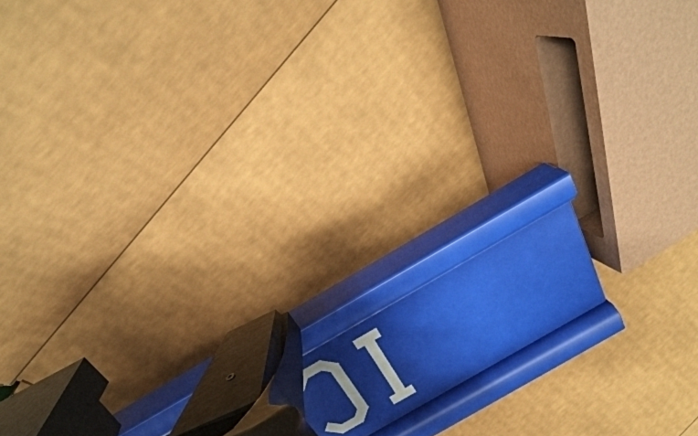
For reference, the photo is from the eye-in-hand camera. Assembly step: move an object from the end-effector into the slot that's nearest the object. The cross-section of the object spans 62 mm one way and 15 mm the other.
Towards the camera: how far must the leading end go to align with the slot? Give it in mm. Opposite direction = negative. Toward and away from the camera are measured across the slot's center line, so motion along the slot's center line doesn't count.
16.8
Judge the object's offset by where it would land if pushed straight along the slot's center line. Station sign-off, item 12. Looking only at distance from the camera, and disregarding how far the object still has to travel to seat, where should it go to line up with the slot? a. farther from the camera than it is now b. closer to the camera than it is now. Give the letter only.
b
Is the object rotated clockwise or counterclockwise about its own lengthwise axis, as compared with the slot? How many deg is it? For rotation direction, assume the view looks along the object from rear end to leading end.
counterclockwise, 6 degrees
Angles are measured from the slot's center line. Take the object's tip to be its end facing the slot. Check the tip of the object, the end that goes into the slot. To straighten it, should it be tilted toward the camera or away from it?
Away from it
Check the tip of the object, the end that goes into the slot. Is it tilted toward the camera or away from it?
Toward the camera
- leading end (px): (587, 248)
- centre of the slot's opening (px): (571, 143)
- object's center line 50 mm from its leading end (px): (450, 326)
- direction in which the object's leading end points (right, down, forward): [0.86, -0.50, -0.05]
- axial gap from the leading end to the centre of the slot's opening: 4.1 mm
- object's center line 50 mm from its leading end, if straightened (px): (456, 327)
